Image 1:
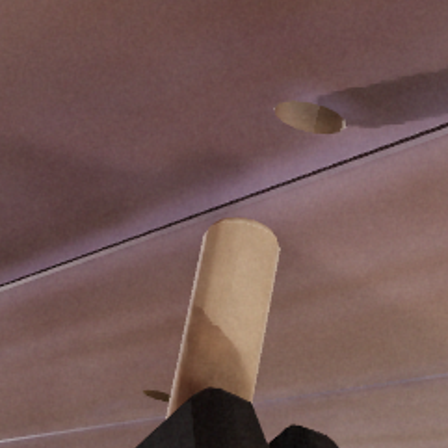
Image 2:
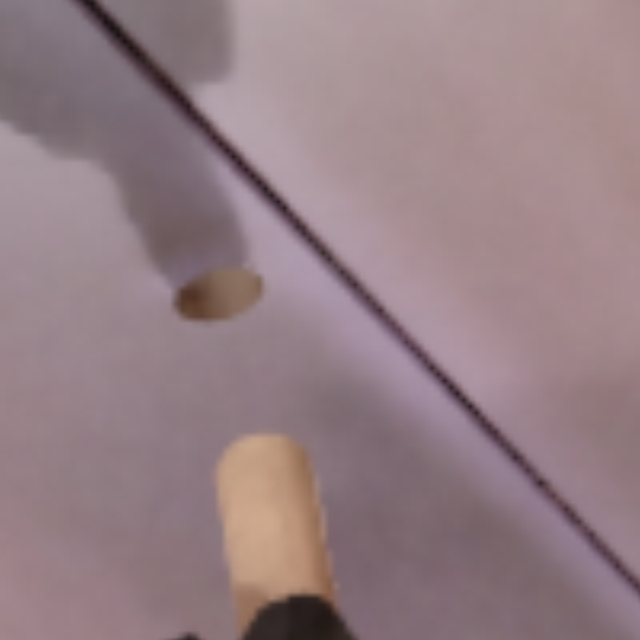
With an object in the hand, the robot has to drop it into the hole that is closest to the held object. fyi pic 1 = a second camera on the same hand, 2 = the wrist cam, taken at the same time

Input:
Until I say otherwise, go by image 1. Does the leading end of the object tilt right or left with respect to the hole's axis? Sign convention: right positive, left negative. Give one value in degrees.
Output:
-3
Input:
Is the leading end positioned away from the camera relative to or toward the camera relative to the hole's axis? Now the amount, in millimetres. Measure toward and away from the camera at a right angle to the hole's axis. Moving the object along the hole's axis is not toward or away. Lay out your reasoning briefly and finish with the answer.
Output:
Image 1: leading end at (243, 233), hole at (310, 117)
Image 2: leading end at (262, 459), hole at (219, 295)
Let g be the gap along the axis, d the offset away from image 1's camera, and s the offset to the right in image 1
s ≈ -2.7 mm
In image 1 it looks 9.4 mm out along the axis: 0.92 g + 0.39 d = 9.4
In image 2 it looks -0.3 mm across the axis (right is positive): 0.7 d + 0.71 s = -0.3
Solving: g = 9.2 mm, d = 2.3 mm
=> away, 2.3 mm
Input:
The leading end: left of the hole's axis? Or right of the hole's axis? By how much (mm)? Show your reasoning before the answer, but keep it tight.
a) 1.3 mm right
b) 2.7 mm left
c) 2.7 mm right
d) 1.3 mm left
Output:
Leading end at (243, 233), hole at (310, 117)
Gap along the axis ≈ 9.2 mm
Pushed straight in, it lands at (271, 120)
Its miss has a component of 36.6 px left
Scale that way ≈ 13.46 px/mm
Offset = 36.6 / 13.46 = 2.7 mm
=> b
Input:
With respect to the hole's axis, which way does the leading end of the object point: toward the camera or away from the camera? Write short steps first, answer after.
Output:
If it were straight, the object would be seen about 72° from end-on
It's seen about 61° from end-on
Its rear end leans 72 - 61 = 11° toward the camera, so its leading end points away from the camera
=> away
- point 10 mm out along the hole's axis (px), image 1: (279, 243)
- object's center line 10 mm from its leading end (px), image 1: (220, 354)
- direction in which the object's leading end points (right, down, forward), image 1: [0.17, -0.89, 0.43]
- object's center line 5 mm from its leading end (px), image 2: (273, 528)
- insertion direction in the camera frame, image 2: [-0.17, -0.71, 0.68]
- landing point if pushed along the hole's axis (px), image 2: (223, 328)
